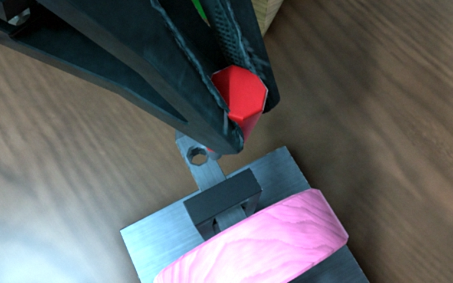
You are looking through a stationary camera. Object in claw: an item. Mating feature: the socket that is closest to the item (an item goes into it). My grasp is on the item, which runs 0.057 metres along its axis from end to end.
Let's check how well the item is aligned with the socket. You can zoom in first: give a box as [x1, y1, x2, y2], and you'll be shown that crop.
[180, 110, 280, 210]
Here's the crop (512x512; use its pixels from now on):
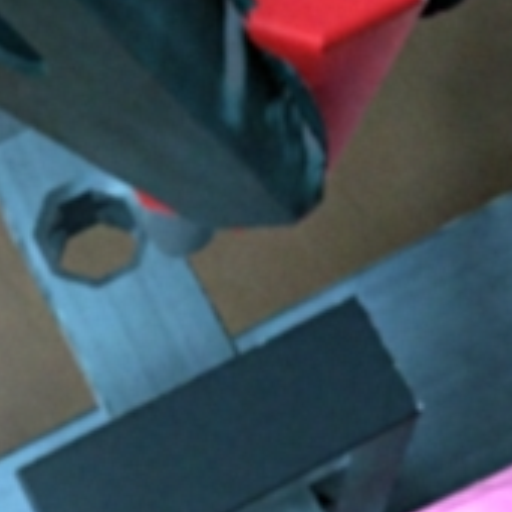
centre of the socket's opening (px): (93, 229)
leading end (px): (171, 243)
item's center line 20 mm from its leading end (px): (204, 154)
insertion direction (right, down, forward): [0.01, 0.34, 0.94]
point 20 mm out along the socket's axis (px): (70, 139)
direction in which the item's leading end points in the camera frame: [-0.14, 0.34, 0.93]
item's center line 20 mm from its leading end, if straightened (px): (160, 153)
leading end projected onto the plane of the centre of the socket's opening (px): (172, 252)
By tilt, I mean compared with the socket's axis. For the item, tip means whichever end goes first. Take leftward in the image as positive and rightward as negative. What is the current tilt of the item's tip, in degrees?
8.4°
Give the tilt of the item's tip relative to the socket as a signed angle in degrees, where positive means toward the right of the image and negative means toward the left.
-8.4°
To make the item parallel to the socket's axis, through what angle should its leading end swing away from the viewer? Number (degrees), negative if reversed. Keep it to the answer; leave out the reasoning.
-1.7
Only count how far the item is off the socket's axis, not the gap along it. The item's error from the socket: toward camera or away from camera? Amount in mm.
Toward camera, 3 mm.
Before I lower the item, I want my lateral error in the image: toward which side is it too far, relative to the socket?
The right.
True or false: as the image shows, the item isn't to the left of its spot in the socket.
True
